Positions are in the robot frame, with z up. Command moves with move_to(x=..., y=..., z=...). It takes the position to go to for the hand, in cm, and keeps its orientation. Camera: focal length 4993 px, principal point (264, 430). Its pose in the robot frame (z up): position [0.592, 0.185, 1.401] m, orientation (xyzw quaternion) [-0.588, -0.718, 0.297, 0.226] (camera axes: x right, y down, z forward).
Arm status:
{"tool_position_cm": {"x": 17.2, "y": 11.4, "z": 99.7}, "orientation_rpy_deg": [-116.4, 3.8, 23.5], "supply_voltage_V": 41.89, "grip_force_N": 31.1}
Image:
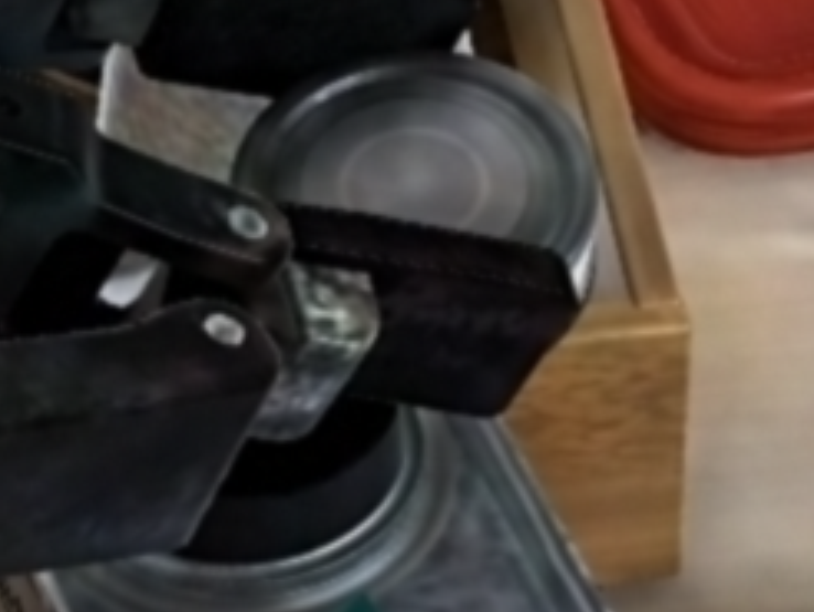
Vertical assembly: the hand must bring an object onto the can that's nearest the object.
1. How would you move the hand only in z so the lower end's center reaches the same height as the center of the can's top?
move_to(x=17.2, y=11.4, z=99.1)
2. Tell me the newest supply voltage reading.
41.89 V
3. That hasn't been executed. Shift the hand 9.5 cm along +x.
move_to(x=26.7, y=11.4, z=99.7)
